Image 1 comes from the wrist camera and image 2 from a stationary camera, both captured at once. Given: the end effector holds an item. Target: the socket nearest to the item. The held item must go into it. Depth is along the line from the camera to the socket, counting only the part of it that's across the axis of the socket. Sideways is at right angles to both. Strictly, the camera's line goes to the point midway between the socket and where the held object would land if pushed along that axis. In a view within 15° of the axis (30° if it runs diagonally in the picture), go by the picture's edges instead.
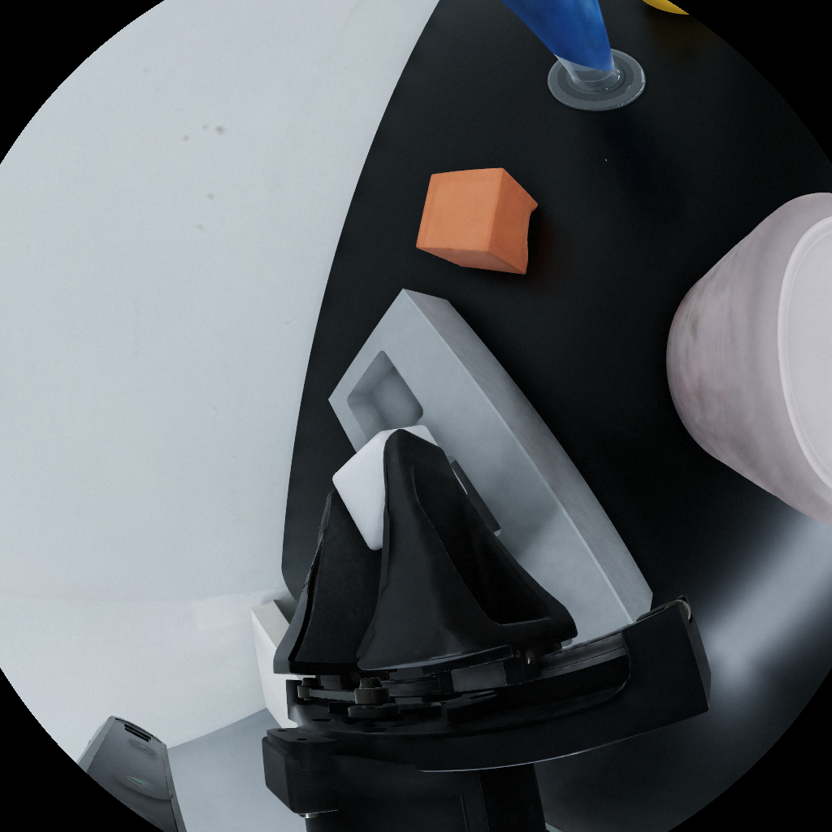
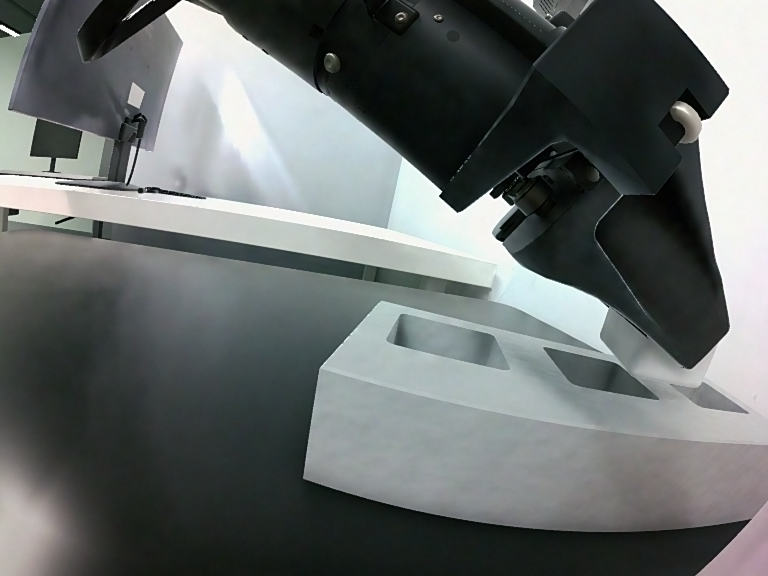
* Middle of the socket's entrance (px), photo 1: x=446, y=513
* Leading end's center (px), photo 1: x=420, y=479
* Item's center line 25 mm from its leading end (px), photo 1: x=378, y=494
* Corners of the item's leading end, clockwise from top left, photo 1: x=377, y=465, x=426, y=423, x=471, y=494, x=413, y=529
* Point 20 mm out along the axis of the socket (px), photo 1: x=415, y=530
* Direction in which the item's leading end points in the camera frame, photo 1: [0.58, -0.06, 0.81]
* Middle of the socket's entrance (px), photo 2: x=598, y=372
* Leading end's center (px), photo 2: x=646, y=364
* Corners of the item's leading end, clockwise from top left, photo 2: x=596, y=338, x=658, y=352, x=698, y=391, x=629, y=379
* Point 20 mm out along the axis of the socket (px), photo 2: x=616, y=318
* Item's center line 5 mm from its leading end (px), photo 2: x=651, y=351
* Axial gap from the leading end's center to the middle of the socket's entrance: 8 mm
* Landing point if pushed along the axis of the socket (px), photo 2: x=639, y=383
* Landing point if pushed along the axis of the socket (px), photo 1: x=431, y=474

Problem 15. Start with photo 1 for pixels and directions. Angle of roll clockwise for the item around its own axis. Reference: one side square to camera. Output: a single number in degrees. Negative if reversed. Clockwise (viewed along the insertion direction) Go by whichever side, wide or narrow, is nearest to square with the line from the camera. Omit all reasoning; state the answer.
-12

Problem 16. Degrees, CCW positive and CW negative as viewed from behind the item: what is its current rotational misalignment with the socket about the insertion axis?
-2°

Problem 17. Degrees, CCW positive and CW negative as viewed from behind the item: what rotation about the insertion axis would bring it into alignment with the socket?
2°

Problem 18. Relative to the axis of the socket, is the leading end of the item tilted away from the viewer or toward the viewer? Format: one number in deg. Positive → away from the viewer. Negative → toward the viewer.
6

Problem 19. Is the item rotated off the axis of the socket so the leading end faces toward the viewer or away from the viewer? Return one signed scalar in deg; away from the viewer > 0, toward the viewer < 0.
6

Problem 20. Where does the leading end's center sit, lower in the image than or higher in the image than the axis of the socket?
Higher

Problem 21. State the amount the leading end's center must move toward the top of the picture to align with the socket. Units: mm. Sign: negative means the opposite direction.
-17
